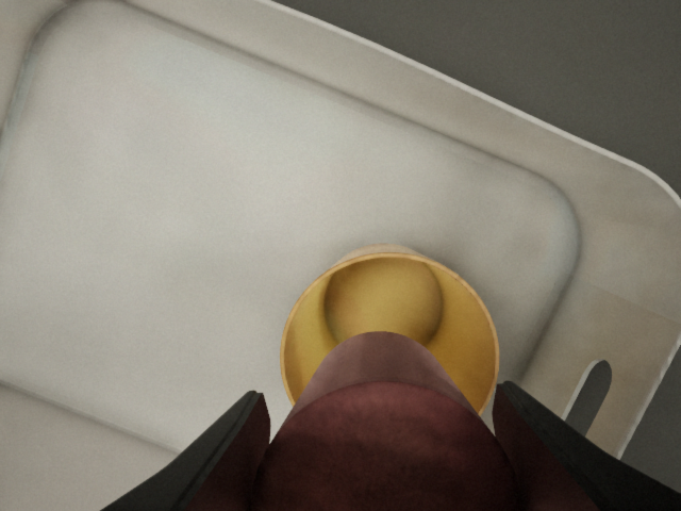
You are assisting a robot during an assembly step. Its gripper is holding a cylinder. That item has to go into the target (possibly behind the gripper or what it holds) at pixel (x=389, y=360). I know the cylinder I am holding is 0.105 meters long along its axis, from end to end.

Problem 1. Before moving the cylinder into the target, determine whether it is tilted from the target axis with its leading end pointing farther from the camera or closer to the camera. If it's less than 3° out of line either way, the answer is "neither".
farther

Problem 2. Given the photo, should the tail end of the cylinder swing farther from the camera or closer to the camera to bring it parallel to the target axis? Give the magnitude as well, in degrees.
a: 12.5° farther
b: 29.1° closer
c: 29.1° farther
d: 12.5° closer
a

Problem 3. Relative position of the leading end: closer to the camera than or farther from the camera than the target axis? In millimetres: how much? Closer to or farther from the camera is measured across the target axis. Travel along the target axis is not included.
3.5 mm farther

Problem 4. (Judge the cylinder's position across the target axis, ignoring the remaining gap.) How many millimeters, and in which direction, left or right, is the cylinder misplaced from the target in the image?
4.1 mm, left

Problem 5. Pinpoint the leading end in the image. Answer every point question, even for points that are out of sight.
(380, 402)

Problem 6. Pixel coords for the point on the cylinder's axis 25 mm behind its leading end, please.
(380, 418)

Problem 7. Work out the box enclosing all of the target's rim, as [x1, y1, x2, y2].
[284, 258, 494, 458]

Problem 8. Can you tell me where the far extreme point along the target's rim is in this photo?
(397, 458)

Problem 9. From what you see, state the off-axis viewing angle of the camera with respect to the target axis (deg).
19.4

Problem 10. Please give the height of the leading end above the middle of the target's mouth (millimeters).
27.4

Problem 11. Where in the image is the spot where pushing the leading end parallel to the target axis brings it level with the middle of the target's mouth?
(378, 371)
